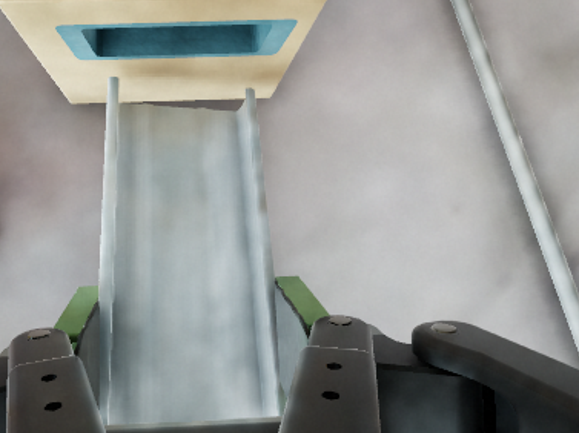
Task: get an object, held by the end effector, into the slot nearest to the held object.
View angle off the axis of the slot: 67°
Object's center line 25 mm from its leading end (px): [181, 163]
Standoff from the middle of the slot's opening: 9.3 mm
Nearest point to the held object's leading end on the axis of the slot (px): [178, 71]
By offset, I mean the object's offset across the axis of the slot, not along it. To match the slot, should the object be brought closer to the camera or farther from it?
Closer
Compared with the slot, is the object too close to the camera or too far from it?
Too far
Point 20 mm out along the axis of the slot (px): [179, 106]
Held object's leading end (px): [179, 95]
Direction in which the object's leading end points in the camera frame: [-0.03, -0.89, 0.45]
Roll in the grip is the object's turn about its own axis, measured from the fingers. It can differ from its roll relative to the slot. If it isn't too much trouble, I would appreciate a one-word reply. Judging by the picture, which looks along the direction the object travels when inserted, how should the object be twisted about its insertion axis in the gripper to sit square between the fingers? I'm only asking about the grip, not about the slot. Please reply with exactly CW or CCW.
CCW
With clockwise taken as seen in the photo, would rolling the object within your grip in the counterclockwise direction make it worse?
No
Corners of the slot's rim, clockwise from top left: [80, 28], [272, 23], [261, 52], [93, 57]
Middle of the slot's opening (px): [177, 41]
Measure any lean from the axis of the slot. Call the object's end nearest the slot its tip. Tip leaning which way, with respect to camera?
Away from the camera.
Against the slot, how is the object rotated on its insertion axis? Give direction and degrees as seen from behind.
Clockwise 11°
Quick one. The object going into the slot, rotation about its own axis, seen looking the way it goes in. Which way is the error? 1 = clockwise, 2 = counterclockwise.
1
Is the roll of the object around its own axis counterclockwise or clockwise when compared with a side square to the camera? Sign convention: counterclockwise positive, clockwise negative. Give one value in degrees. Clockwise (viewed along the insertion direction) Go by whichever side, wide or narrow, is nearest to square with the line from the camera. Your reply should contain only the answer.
-12
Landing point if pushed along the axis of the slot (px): [178, 69]
